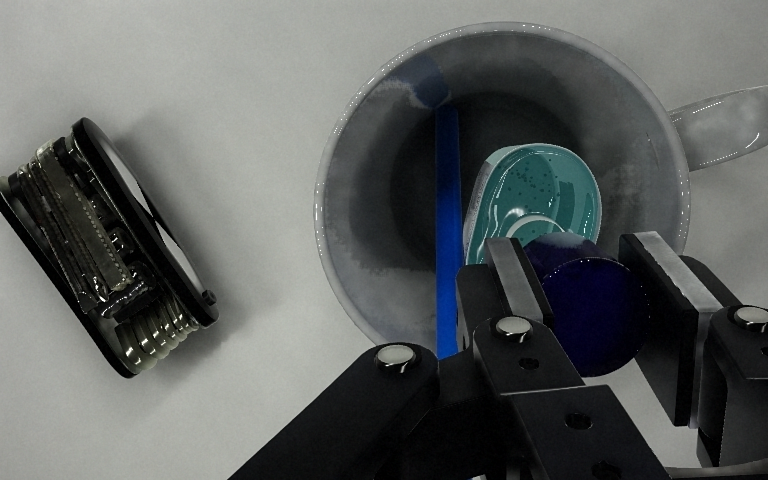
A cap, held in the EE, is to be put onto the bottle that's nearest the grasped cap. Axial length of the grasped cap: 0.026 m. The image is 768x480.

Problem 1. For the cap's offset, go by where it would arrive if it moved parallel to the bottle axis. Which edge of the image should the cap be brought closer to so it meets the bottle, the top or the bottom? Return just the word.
top

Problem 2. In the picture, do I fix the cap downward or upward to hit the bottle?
Fix it upward in the picture.

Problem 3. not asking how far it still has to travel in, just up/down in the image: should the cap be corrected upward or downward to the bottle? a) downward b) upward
b

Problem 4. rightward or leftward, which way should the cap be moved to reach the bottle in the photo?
leftward

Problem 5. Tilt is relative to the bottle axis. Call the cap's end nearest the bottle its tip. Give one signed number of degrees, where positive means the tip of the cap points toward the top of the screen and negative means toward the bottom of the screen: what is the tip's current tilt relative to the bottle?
5

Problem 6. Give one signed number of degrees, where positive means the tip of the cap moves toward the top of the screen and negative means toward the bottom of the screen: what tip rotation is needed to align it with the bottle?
-5

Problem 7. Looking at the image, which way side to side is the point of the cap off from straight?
Left
